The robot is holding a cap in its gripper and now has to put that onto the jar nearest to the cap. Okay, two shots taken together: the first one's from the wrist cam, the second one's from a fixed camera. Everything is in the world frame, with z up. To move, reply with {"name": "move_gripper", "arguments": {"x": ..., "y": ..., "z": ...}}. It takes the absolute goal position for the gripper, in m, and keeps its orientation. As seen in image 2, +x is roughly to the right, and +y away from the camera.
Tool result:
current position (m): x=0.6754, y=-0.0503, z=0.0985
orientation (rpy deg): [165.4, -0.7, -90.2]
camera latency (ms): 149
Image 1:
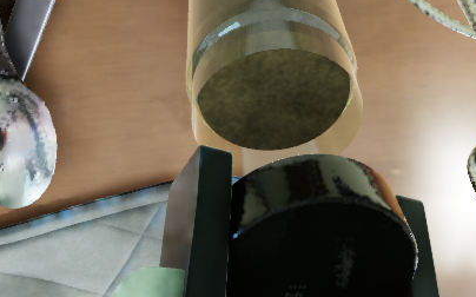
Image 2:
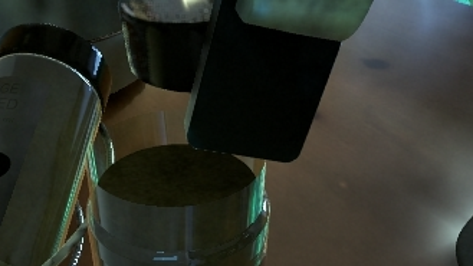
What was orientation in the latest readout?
[165.4, -0.7, -90.2]
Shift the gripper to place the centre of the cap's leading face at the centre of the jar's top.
{"name": "move_gripper", "arguments": {"x": 0.6623, "y": -0.0600, "z": 0.0696}}
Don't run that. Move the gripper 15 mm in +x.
{"name": "move_gripper", "arguments": {"x": 0.6904, "y": -0.0503, "z": 0.0985}}
